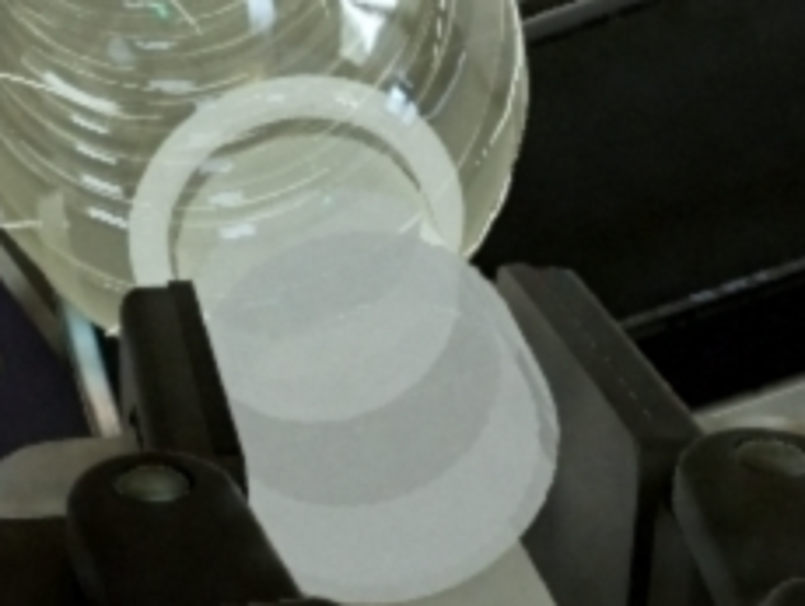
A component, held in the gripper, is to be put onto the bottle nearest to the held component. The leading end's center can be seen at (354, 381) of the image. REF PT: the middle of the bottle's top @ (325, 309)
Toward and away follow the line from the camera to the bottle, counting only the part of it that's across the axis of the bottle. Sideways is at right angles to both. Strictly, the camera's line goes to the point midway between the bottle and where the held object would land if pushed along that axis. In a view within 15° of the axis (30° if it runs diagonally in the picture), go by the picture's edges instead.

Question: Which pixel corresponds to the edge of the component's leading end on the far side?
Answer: (404, 513)
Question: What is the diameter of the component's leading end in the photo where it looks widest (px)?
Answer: 336 px
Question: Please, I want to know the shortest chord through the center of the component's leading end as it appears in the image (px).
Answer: 290 px
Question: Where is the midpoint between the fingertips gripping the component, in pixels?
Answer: (337, 377)
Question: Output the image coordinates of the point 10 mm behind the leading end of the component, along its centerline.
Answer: (376, 439)
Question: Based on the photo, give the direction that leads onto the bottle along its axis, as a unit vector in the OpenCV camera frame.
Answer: [-0.04, -0.43, 0.90]
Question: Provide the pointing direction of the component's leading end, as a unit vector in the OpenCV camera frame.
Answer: [-0.02, -0.38, 0.93]
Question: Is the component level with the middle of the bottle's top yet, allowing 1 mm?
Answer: No
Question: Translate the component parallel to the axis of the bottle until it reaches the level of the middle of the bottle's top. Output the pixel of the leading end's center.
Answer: (343, 353)
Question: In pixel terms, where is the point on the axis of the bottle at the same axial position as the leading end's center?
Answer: (335, 335)
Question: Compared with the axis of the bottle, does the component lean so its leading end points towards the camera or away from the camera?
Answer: Away
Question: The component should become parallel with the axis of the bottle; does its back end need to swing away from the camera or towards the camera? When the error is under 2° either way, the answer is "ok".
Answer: Away
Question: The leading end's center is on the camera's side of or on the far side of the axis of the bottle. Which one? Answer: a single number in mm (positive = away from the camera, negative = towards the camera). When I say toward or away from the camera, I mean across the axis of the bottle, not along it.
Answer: +5
